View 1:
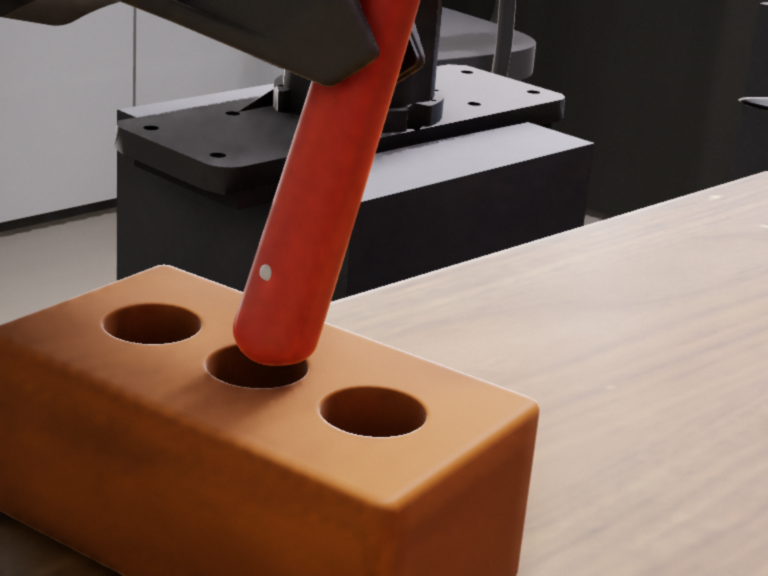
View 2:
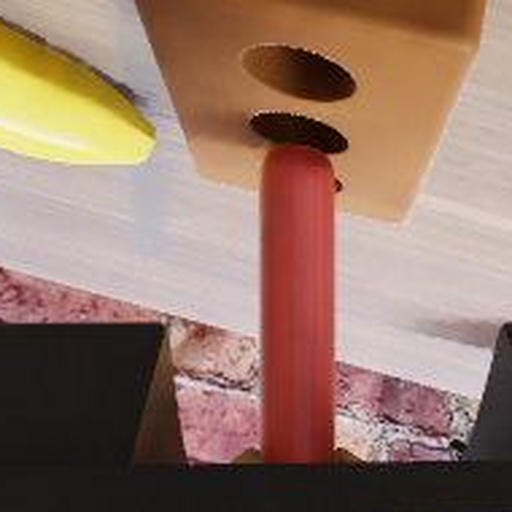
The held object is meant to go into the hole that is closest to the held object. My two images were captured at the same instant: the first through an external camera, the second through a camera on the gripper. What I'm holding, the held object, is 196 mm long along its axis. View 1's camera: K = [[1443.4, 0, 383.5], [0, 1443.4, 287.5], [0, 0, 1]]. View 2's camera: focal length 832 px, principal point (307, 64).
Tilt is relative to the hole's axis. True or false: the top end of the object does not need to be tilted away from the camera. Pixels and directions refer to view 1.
True
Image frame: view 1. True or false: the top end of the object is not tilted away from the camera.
False
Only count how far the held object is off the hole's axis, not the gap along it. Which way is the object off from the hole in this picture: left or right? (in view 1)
right
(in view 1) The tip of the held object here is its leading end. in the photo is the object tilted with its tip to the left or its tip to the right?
left
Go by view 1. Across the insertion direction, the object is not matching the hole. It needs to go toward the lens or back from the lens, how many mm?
Back from the lens, 1 mm.
